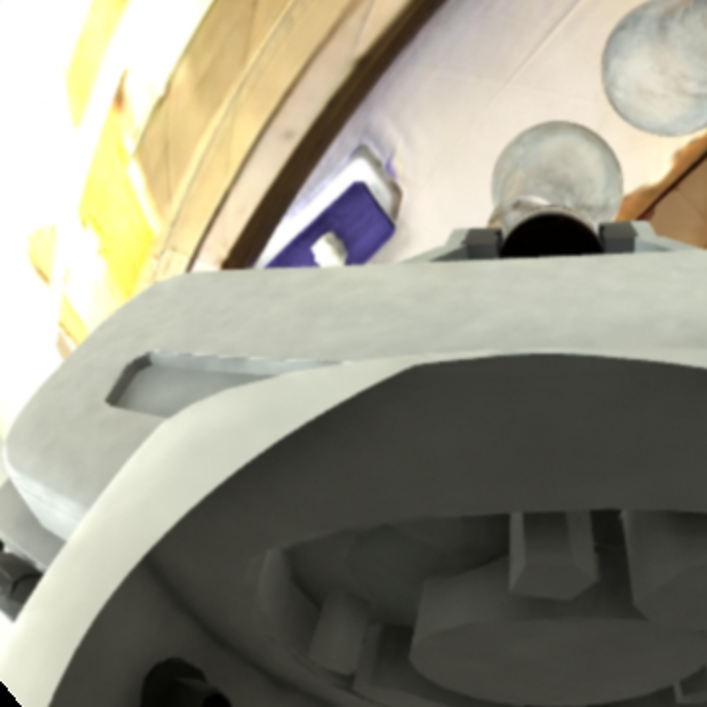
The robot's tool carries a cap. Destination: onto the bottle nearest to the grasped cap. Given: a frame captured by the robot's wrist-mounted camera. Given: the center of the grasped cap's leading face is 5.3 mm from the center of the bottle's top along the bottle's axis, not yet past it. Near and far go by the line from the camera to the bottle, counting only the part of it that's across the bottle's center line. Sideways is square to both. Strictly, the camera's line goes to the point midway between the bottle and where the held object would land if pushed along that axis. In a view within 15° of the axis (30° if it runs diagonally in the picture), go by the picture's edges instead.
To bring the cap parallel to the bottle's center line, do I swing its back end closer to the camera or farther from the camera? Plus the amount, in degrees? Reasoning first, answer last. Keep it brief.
Leading end at [551, 253]
10 mm back along its center line: [551, 262]
If it were straight, that would be at [548, 262]
The difference has a component of 1.5 px closer to the camera
At about 3.4 px/mm, that's 1.5 / 3.4 = 0.4 mm
Its back end leans asin(0.4 / 10) = 2° that way, so its leading end points farther from the camera
Final answer: 2° farther
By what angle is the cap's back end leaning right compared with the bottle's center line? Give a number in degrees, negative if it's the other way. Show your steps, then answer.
Leading end at [551, 253]
10 mm back along its center line: [551, 262]
If it were straight, that would be at [548, 262]
The difference has a component of 2.9 px right
At about 3.54 px/mm, that's 2.9 / 3.54 = 0.8 mm
Its back end leans asin(0.8 / 10) = 5° that way, so its leading end points left
Final answer: 5
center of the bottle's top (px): [520, 243]
